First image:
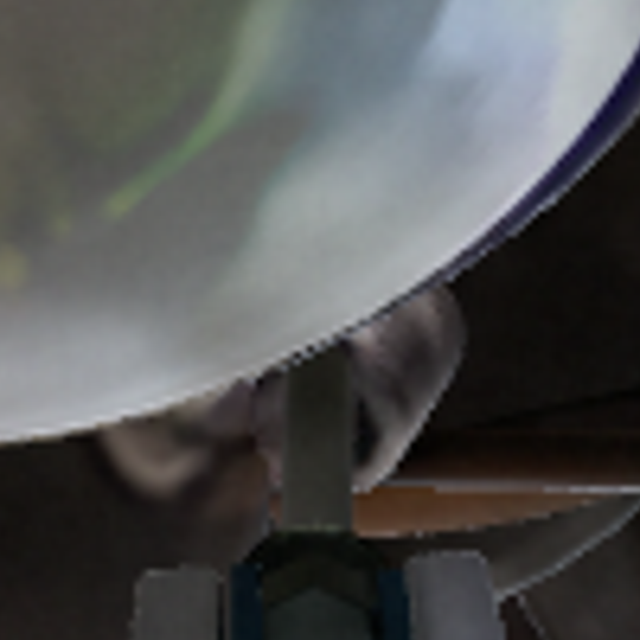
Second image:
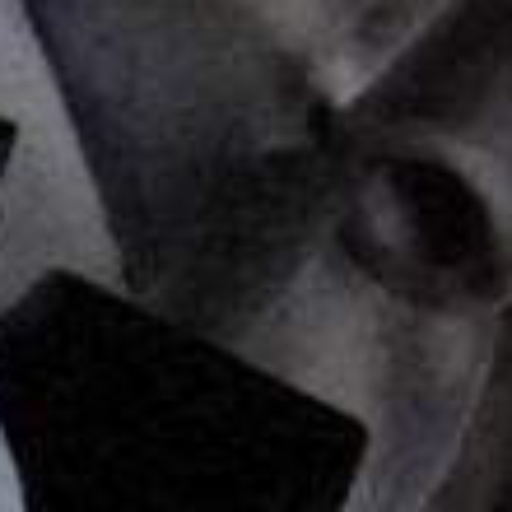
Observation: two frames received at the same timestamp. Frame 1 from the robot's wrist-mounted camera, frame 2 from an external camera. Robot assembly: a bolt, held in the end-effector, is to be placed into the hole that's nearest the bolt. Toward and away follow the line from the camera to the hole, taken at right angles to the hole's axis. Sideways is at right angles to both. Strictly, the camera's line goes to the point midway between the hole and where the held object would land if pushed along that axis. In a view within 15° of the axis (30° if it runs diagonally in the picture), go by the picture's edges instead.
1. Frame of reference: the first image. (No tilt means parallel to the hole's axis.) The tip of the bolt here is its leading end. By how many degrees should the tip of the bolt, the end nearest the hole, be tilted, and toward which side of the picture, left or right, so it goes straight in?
14° to the right

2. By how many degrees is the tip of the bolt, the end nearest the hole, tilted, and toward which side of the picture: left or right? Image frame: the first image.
14° to the left

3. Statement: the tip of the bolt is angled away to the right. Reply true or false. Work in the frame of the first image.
false

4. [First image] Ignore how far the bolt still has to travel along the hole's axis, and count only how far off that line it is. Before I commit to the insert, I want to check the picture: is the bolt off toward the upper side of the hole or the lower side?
It's off toward the upper side in the picture.

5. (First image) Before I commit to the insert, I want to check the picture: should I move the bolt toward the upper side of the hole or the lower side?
Move it toward the lower side in the picture.

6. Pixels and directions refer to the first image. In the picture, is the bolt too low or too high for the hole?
It's too high in the picture.

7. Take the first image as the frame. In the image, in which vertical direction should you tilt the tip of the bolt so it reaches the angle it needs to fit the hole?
Down
